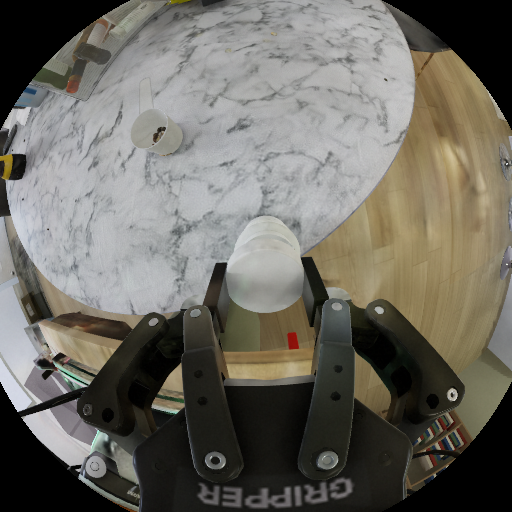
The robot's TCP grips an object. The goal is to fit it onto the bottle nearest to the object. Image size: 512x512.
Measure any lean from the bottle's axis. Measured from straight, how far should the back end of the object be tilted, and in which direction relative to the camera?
15°, toward the camera
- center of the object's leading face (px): (265, 272)
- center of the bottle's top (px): (268, 264)
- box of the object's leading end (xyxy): [227, 238, 302, 300]
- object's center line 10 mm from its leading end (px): (265, 282)
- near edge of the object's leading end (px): (262, 238)
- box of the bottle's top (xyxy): [238, 234, 298, 291]
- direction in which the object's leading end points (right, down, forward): [0.02, -0.52, 0.86]
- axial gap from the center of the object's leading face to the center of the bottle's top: 11 mm
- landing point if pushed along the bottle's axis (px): (264, 266)
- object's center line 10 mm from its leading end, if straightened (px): (265, 278)
